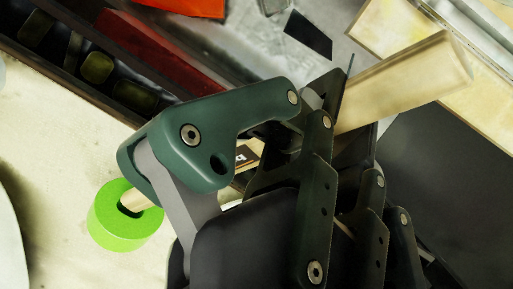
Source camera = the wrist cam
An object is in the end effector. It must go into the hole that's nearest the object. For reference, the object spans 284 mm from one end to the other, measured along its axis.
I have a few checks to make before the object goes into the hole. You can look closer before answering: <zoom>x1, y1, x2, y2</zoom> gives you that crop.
<zoom>70, 160, 170, 260</zoom>
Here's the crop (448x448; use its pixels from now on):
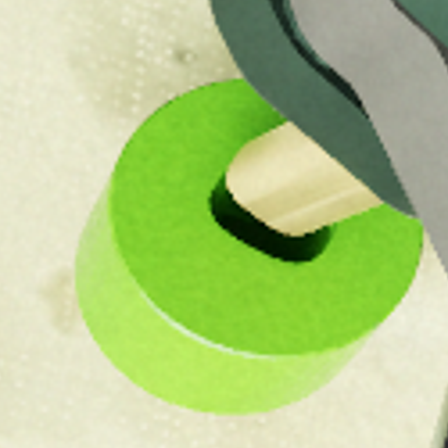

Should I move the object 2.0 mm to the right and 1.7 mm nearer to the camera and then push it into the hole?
Not yet. Swing the object's rear end 15° to the left and 10° further from the camera, pivoting on its leading end. Then make that move, and slide it straight in.
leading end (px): [278, 187]
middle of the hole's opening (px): [275, 210]
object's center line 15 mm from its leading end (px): [311, 172]
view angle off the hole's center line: 31°
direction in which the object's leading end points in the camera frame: [-0.67, 0.30, 0.68]
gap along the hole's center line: 5.5 mm
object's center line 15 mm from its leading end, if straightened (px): [302, 152]
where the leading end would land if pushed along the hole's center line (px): [270, 199]
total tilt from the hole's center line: 18°
